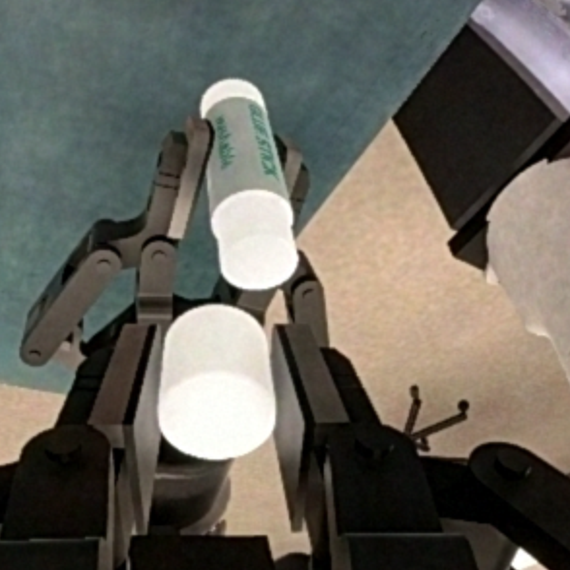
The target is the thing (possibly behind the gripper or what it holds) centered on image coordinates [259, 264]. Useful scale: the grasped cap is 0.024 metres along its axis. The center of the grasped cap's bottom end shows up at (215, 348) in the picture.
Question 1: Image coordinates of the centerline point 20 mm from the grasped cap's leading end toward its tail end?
(216, 406)

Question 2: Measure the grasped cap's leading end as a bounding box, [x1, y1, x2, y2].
[164, 304, 266, 388]

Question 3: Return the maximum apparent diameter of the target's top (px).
78 px

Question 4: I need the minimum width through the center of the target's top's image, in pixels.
52 px

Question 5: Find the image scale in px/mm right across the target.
3.8

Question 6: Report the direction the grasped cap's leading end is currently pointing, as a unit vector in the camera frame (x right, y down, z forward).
[-0.03, -0.60, 0.80]

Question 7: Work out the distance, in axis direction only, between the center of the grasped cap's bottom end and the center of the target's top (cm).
2.57 cm

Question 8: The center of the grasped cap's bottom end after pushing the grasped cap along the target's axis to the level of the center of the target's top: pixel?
(208, 266)

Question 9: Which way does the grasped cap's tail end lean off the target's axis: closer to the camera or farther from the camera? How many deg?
Closer, 20°

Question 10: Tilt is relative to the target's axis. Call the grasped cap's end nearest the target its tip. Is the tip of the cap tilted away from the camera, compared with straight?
Yes

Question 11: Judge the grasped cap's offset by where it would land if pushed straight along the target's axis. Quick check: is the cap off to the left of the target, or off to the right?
It's off to the left.

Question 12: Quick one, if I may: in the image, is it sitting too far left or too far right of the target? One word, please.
left
